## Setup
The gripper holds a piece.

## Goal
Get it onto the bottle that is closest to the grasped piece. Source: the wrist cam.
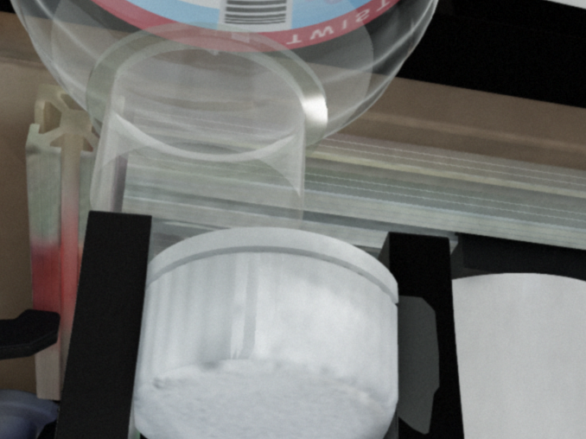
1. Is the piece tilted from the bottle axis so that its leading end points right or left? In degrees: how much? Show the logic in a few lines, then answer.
Leading end at [270, 300]
10 mm back along its center line: [265, 384]
If it were straight, that would be at [264, 385]
The difference has a component of 0.2 px right
At about 9.68 px/mm, that's 0.2 / 9.68 = 0.0 mm
Its tail end leans asin(0.0 / 10) = 0° that way
=> 0 deg

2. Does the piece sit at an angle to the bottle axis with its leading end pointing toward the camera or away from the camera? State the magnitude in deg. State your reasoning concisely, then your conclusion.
Leading end at [270, 300]
10 mm back along its center line: [265, 384]
If it were straight, that would be at [264, 385]
The difference has a component of 0.8 px toward the camera
At about 4.1 px/mm, that's 0.8 / 4.1 = 0.2 mm
Its tail end leans asin(0.2 / 10) = 1° that way, so its leading end points away from the camera
=> 1 deg away

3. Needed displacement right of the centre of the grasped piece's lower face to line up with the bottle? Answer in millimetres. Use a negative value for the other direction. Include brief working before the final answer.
Leading end at [270, 300], bottle at [206, 117]
Gap along the axis ≈ 25.2 mm
Pushed straight on, it lands at [281, 121]
Its miss has a component of 74.6 px right
Scale that way ≈ 8.16 px/mm
Offset = 74.6 / 8.16 = 9.1 mm
=> -9.1
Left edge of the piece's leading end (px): [139, 290]
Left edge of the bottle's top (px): [84, 105]
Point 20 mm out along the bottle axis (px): [190, 255]
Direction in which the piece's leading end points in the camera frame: [0.03, -0.82, 0.58]
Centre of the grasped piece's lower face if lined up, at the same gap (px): [186, 296]
